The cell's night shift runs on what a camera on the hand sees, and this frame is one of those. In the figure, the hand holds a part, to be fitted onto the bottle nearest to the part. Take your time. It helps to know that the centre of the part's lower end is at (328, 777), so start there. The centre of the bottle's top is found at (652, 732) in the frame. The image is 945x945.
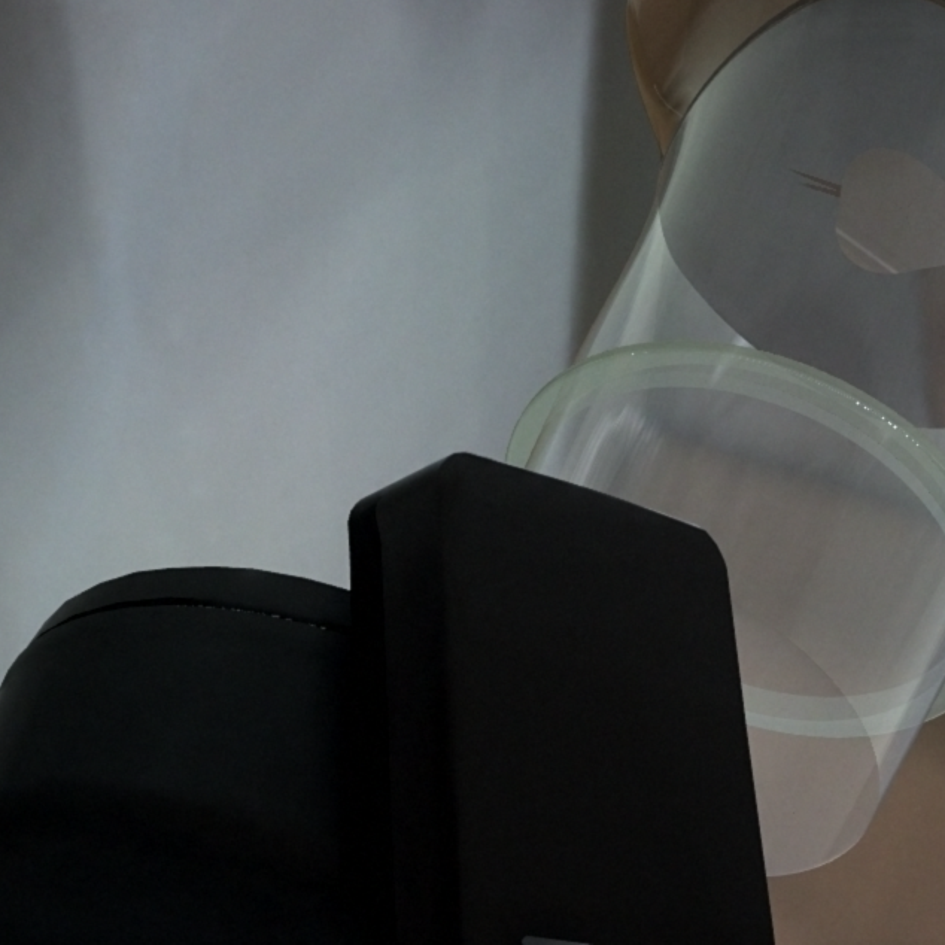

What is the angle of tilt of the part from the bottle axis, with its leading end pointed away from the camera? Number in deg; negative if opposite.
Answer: 0

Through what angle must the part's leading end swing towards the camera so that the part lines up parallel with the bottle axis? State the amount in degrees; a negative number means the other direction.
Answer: 0

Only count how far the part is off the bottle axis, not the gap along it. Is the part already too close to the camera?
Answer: Yes

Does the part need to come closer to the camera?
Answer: No.

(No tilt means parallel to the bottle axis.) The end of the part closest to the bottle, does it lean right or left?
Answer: It leans left.

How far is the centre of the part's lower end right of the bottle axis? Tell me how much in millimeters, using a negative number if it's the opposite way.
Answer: -16.7

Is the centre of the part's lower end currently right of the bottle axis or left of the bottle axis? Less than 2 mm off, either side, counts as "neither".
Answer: left
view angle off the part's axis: 60 degrees
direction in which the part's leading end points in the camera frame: [0.30, -0.70, 0.65]
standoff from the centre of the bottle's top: 18.8 mm
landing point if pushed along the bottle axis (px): (458, 565)
